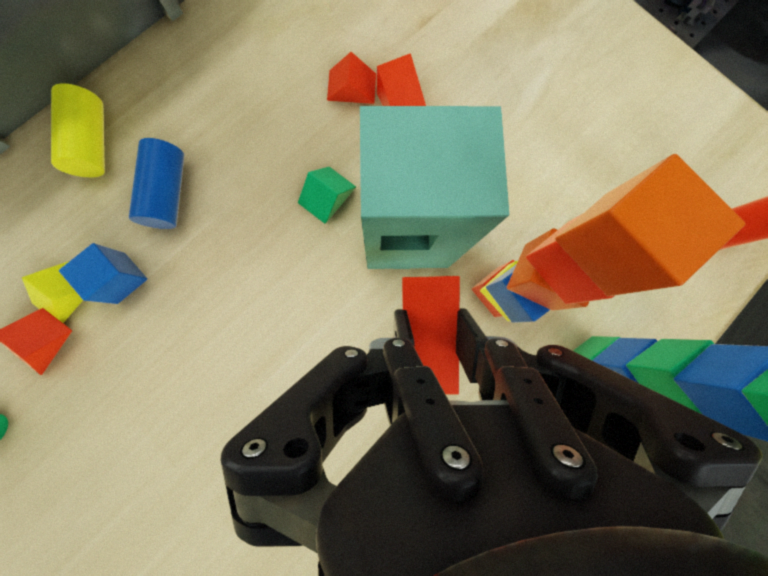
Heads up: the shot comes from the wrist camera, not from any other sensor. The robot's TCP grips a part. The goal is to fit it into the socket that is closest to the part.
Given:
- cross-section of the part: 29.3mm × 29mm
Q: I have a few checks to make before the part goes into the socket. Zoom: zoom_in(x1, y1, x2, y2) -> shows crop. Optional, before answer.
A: zoom_in(340, 210, 540, 410)
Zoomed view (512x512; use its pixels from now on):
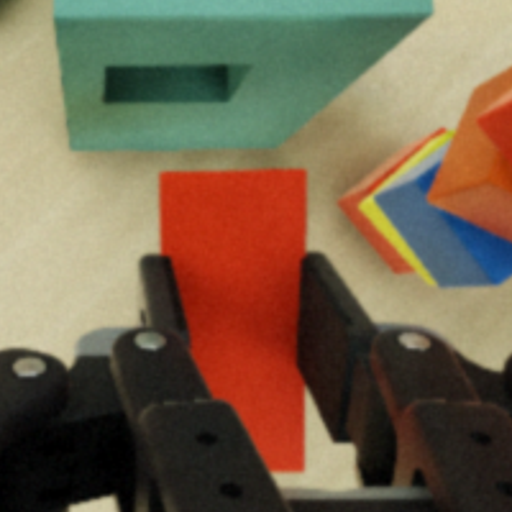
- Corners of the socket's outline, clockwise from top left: (105, 66), (253, 64), (228, 102), (103, 103)
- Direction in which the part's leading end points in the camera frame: [0.00, -0.95, 0.32]

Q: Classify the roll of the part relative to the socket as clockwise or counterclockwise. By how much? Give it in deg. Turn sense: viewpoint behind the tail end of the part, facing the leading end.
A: 5° counterclockwise

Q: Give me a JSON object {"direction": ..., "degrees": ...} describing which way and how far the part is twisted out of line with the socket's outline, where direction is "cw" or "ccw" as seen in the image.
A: {"direction": "ccw", "degrees": 5}

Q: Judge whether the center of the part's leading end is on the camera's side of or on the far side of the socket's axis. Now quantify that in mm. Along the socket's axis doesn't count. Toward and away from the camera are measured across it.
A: 0.9 mm to the camera's side

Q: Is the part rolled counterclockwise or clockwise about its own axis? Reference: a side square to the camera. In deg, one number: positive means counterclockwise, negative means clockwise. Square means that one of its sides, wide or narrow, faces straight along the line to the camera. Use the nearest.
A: -5

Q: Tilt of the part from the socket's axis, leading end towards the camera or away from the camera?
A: Away

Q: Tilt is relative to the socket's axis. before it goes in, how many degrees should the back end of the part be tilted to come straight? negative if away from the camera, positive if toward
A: -11°
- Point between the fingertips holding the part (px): (227, 293)
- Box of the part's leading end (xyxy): [159, 168, 306, 214]
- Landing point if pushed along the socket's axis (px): (222, 82)
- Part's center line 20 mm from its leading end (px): (231, 284)
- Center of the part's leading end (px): (226, 193)

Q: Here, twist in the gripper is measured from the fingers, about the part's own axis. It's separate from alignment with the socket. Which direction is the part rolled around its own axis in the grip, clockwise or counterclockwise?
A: Counterclockwise
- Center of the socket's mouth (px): (172, 85)
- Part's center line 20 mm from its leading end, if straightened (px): (230, 286)
